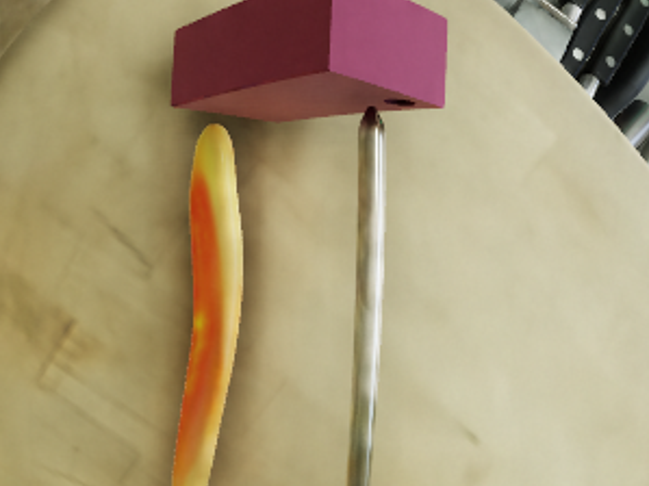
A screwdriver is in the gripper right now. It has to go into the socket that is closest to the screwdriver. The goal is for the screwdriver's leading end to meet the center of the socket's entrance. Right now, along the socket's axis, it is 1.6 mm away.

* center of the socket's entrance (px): [399, 102]
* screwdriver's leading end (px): [371, 106]
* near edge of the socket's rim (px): [400, 99]
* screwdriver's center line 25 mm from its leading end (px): [371, 218]
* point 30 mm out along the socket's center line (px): [390, 236]
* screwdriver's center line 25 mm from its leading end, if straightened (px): [364, 218]
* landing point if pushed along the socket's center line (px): [372, 99]

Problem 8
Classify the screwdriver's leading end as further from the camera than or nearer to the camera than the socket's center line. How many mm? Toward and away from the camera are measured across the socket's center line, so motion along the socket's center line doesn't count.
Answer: Unclear from this view: somewhere between 3 mm nearer and 7 mm further. A closer look or another angle would help.

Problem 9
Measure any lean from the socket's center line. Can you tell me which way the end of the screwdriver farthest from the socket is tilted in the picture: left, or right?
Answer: Right
